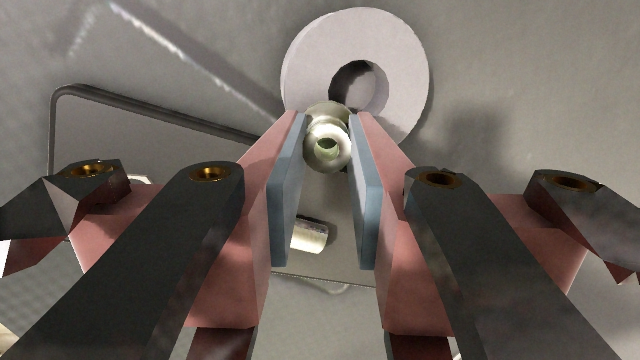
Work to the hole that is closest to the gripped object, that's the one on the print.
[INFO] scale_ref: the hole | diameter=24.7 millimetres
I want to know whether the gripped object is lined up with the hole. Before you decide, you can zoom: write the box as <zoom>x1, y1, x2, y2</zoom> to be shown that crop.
<zoom>190, 0, 440, 250</zoom>
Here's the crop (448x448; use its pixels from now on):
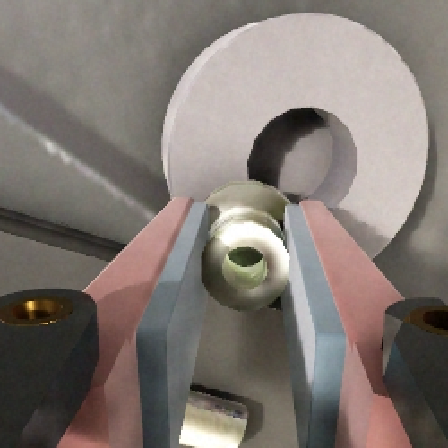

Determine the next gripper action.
Swing the gripped object's tail end 11° right and 5° down in the image, pivoting on its leading end. Shift the gripped object 13 mm right and 14 mm up in the image. Then slide it straight in.
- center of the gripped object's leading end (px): [246, 235]
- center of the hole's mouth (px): [303, 167]
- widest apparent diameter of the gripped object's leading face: 108 px
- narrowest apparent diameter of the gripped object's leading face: 104 px
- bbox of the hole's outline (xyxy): [247, 106, 357, 223]
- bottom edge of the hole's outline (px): [299, 223]
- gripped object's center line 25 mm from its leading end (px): [245, 264]
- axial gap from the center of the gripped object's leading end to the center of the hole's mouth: 3 mm
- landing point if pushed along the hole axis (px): [243, 231]
